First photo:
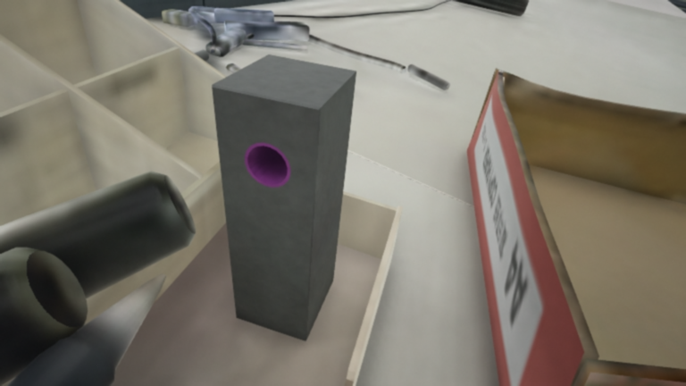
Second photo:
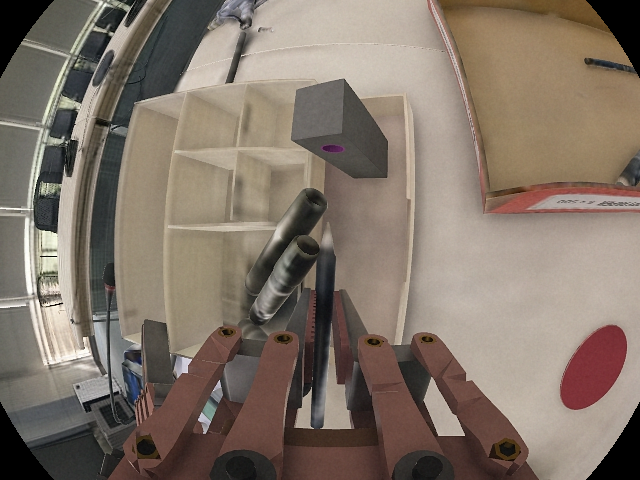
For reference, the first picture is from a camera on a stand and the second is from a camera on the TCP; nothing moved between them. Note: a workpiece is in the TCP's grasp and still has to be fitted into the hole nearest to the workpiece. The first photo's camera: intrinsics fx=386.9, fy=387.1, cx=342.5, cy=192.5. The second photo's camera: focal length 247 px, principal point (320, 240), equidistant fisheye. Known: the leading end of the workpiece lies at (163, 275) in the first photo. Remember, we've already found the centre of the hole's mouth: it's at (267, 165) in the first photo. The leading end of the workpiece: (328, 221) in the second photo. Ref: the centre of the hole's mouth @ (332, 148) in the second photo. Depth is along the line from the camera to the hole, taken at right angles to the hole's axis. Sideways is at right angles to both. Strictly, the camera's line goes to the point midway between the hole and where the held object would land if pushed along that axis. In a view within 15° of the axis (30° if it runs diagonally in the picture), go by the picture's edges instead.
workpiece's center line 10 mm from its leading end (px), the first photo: (124, 318)
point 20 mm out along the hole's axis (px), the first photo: (227, 207)
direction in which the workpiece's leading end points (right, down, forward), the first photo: [0.30, -0.55, 0.78]
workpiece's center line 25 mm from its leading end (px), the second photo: (325, 267)
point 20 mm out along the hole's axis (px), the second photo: (330, 183)
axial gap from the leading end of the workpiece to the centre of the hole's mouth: 40.2 mm
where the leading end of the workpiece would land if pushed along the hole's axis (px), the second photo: (332, 150)
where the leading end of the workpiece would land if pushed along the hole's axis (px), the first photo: (262, 172)

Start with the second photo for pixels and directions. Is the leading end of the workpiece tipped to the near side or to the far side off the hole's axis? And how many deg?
near side, 1°

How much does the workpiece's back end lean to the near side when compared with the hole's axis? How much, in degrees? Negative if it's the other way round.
-1

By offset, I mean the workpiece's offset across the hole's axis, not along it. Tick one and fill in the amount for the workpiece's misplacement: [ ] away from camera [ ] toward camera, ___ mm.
Away from camera, 2.8 mm

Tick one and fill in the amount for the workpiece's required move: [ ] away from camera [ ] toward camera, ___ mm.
Toward camera, 2.8 mm

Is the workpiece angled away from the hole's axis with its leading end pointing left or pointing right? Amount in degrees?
left, 1°
